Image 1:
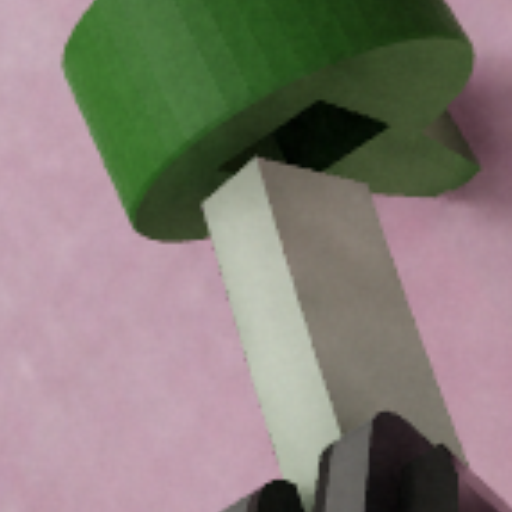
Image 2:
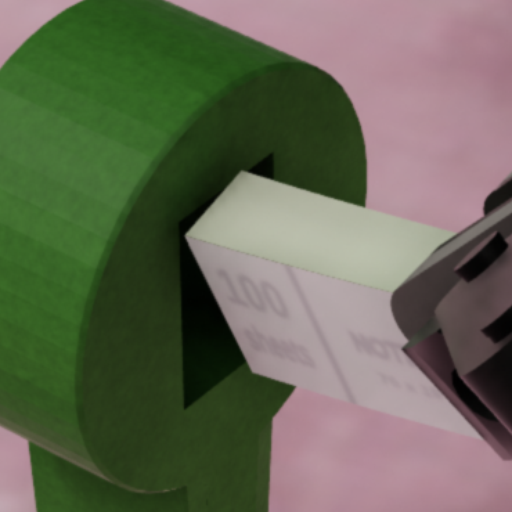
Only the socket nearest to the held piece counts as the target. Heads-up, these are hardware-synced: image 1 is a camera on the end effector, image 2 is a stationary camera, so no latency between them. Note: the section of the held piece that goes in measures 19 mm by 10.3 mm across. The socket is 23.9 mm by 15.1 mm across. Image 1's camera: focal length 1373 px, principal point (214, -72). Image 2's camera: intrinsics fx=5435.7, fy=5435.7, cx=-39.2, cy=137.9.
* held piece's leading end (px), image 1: (286, 193)
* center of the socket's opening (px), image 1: (308, 146)
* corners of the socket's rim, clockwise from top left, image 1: (214, 169), (318, 99), (392, 125), (299, 186)
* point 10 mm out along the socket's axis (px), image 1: (346, 218)
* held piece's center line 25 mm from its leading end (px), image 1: (358, 392)
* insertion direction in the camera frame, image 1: [-0.42, -0.78, 0.45]
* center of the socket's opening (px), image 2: (228, 281)
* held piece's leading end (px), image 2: (246, 272)
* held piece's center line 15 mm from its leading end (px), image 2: (359, 300)
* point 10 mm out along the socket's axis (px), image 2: (306, 318)
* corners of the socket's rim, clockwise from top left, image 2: (178, 222), (273, 151), (276, 338), (183, 410)
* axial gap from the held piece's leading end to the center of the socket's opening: 5.2 mm
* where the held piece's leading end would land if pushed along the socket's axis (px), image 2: (206, 253)
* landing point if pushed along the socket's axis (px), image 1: (266, 156)

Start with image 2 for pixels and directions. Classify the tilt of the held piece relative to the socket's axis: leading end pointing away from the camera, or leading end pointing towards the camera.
away

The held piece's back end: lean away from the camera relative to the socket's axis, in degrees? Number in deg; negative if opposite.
-11

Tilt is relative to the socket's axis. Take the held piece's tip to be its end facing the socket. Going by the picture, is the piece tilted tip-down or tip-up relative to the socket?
tip-down

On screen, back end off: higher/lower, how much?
Higher, 8°

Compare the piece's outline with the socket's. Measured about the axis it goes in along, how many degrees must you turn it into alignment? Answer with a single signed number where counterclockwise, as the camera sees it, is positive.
-14 degrees

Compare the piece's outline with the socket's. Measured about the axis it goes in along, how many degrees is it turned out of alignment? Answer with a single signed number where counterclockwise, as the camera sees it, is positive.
+14 degrees

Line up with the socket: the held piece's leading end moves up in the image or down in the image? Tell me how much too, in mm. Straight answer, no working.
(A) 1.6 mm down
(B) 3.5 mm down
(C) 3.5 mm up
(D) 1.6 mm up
A

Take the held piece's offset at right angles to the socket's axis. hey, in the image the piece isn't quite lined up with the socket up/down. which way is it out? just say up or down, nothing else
up

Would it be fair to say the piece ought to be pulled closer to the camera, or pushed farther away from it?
pushed

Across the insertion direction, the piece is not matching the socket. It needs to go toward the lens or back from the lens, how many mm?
Back from the lens, 6.3 mm.
